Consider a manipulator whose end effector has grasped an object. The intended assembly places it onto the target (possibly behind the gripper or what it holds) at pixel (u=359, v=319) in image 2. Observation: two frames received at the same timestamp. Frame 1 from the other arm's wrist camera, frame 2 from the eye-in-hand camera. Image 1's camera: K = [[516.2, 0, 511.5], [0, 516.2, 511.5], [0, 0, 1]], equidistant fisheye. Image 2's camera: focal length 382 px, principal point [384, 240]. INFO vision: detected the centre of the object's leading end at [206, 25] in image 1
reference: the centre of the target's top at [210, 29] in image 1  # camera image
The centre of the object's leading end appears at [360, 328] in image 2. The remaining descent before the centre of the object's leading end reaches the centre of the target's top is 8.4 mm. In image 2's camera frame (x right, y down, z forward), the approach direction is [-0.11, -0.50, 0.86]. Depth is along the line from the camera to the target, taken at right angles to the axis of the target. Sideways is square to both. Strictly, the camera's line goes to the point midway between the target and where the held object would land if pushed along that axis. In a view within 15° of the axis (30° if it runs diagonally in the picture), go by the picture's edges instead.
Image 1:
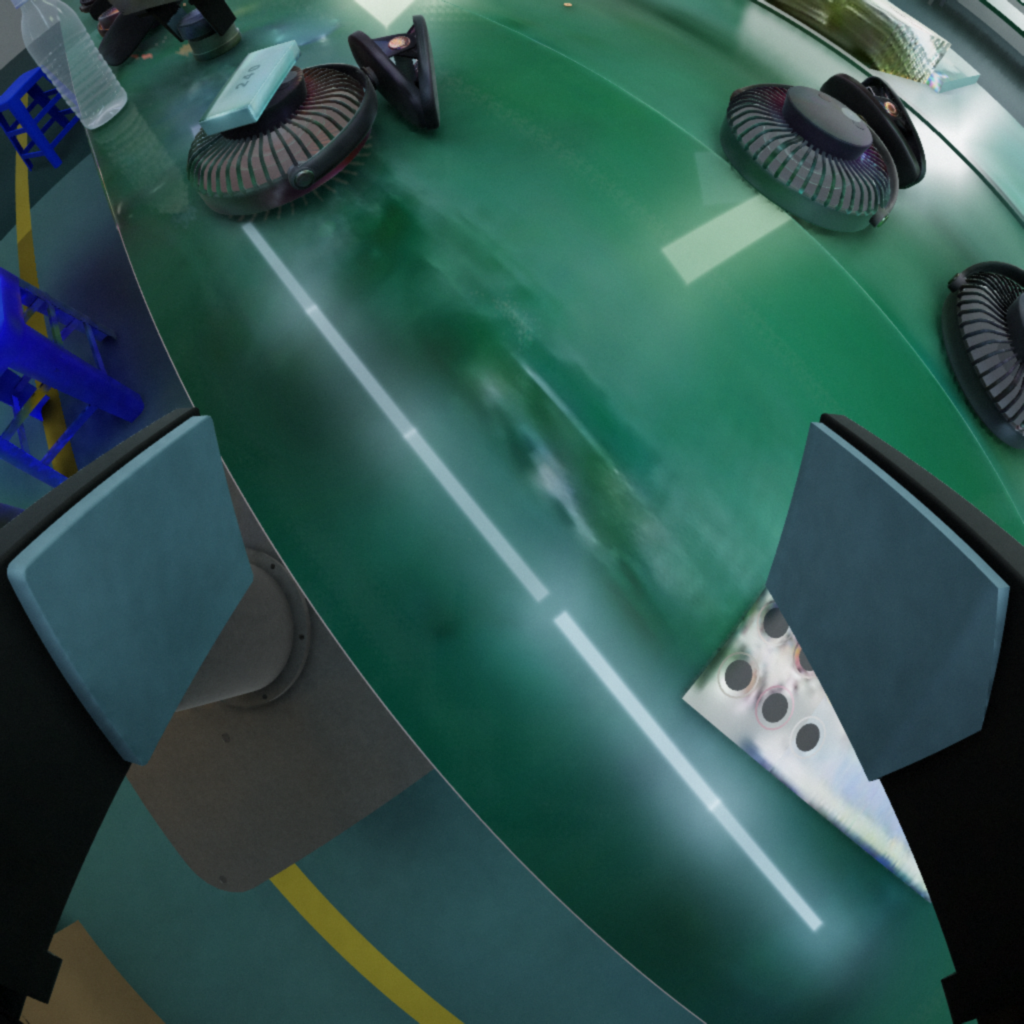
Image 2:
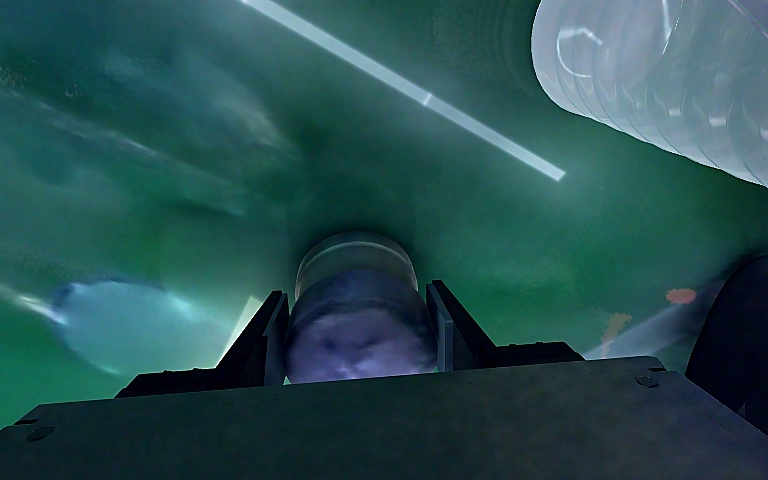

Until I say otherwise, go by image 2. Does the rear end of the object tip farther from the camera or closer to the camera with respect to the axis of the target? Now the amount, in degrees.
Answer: 1° closer

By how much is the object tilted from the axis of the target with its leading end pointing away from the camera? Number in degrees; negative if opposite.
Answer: 1

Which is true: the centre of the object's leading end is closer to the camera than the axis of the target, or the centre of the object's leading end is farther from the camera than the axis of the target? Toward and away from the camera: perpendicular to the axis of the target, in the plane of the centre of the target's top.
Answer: Closer

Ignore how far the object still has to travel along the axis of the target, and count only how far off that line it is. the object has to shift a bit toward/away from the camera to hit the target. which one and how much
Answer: away, 3 mm

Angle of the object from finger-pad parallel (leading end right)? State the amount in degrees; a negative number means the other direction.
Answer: 0

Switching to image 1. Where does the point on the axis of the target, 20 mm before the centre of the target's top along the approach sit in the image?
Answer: [204, 17]

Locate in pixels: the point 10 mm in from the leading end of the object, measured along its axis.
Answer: [203, 19]

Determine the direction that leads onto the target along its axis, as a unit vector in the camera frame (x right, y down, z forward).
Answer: [0.01, 0.19, 0.98]

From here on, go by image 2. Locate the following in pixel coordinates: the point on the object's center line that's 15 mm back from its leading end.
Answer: [361, 353]

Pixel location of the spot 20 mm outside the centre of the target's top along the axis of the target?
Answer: [361, 352]

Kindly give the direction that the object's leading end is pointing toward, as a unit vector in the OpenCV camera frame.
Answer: [-0.08, -0.49, 0.87]

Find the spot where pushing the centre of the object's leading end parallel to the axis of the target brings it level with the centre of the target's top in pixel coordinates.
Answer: [359, 315]

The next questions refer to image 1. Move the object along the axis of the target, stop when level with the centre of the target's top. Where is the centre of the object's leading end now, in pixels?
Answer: [208, 30]

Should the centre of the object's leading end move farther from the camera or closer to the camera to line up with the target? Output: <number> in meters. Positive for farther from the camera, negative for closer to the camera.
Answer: 0.002
